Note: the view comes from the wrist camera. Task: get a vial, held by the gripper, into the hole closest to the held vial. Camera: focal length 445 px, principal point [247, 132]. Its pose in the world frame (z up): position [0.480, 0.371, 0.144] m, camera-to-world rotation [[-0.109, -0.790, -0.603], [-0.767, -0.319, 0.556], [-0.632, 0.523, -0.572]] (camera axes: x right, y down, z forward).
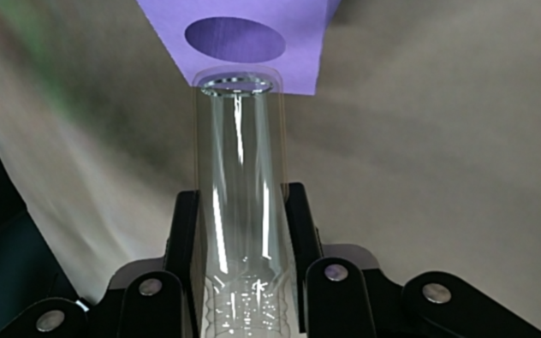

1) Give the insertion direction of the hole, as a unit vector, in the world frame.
[0.60, 0.36, -0.71]
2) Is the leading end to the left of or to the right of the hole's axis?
Right
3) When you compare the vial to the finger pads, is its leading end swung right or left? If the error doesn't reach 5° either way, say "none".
none
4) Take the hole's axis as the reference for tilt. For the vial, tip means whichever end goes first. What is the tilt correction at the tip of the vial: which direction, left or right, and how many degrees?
Right, 9.3°
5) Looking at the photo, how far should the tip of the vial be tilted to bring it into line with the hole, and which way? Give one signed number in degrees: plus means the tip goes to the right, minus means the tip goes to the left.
9.3°
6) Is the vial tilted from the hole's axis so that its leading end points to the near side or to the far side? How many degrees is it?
Near side, 5.8°
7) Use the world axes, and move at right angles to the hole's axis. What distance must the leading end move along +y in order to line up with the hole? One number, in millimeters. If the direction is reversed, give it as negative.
1.3
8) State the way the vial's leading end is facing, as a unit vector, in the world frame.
[0.71, 0.42, -0.57]
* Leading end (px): [237, 74]
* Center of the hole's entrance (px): [235, 42]
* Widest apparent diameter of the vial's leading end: 87 px
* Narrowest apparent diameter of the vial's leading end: 23 px
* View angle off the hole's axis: 64.8°
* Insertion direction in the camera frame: [0.11, -0.96, 0.24]
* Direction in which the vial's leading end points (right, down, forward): [-0.04, -0.99, 0.13]
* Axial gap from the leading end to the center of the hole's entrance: 10.2 mm
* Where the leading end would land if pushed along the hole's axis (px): [241, 43]
